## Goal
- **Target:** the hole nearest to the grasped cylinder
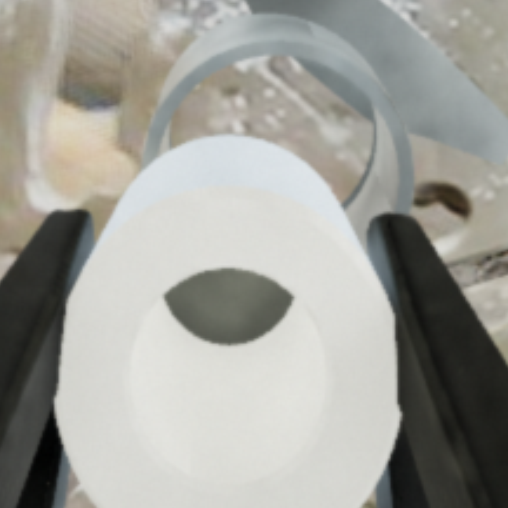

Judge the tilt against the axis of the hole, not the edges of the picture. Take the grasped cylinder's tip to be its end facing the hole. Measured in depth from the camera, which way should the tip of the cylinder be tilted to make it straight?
Toward the camera
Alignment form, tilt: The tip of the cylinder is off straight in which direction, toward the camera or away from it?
The tip is off straight by 9° away from the camera.
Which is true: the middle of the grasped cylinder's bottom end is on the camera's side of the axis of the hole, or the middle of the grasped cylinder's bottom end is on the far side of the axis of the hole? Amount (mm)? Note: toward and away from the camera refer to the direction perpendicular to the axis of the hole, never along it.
9.6 mm to the far side
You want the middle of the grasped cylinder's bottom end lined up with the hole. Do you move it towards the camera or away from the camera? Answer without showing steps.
Towards
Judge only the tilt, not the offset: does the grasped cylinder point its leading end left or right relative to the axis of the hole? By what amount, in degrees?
1° left
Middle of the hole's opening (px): [277, 177]
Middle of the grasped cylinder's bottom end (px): [228, 265]
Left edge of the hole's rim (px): [155, 180]
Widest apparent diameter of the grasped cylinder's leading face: 271 px
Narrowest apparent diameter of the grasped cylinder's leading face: 250 px
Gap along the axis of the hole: 5.6 mm
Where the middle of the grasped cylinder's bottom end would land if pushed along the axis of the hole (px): [229, 246]
